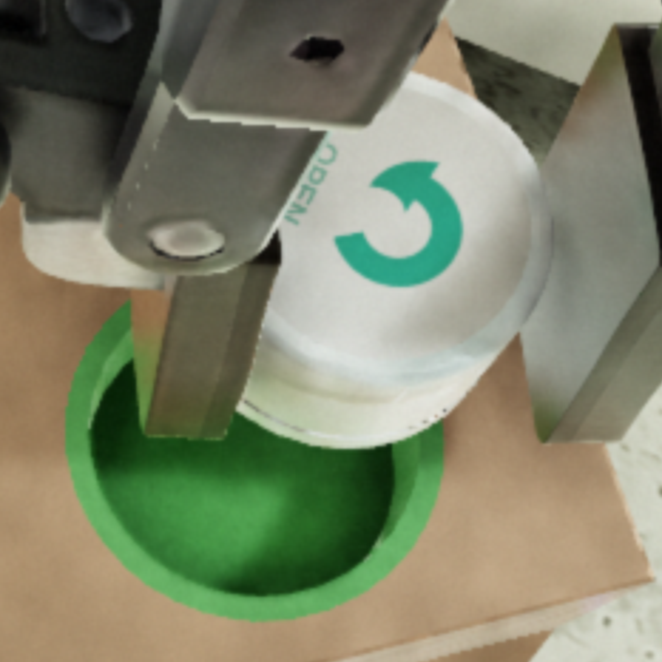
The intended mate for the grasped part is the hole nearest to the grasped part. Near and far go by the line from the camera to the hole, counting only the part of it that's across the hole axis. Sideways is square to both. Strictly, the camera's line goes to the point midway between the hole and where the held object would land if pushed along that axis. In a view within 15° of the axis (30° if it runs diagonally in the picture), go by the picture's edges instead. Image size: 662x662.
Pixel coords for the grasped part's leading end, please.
x=334, y=296

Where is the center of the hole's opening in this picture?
x=253, y=434

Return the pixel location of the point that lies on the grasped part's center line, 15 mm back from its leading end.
x=362, y=246

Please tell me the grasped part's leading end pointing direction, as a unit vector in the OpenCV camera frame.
[0.02, 0.36, 0.93]

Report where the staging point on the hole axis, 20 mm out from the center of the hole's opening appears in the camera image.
x=277, y=383

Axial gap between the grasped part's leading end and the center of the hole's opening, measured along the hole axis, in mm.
Can't tell exactly when looking along the axis: probably 0 to 9 mm. A side view would settle it.

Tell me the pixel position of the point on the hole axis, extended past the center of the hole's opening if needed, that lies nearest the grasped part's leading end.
x=260, y=419

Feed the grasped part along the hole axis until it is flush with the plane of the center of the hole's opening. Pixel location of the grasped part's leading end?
x=325, y=315

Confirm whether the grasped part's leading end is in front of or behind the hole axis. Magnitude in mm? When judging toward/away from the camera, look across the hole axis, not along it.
14.4 mm behind

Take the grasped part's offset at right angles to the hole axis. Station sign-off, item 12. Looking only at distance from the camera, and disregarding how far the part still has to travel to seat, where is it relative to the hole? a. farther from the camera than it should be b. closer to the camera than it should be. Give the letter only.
a

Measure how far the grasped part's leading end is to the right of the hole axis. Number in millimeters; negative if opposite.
1.2

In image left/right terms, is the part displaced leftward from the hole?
No
